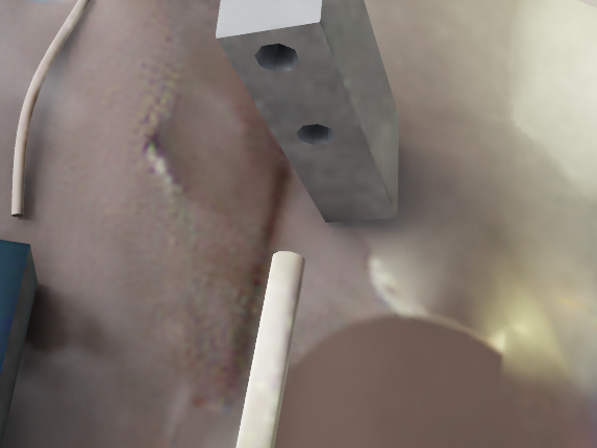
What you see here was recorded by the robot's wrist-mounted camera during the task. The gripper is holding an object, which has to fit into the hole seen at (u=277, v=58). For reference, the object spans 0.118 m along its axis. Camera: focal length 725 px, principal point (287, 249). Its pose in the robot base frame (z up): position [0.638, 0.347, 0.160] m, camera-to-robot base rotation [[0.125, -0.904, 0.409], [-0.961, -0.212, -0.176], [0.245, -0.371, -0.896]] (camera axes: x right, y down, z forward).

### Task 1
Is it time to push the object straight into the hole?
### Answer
No. Tilt the object's tail end 5° right, pivoting on its leading end. Shift the object 5.1 mm left and 8.4 mm towards the camera. Then guide it straight in.

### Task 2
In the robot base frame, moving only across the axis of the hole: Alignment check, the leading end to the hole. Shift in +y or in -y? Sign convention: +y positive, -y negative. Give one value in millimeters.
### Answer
6.6

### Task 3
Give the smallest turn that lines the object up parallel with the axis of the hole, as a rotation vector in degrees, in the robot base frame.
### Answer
[0, 2, 5]

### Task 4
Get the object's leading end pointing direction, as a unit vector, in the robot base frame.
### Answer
[1.00, -0.03, 0.04]

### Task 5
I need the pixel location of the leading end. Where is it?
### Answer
(289, 257)

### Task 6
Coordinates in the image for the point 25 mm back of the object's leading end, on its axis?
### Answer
(262, 408)

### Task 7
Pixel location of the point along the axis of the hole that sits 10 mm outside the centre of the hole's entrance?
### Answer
(272, 106)

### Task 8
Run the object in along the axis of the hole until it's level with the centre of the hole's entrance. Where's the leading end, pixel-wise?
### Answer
(303, 89)

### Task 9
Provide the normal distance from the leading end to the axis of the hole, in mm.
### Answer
9.8 mm
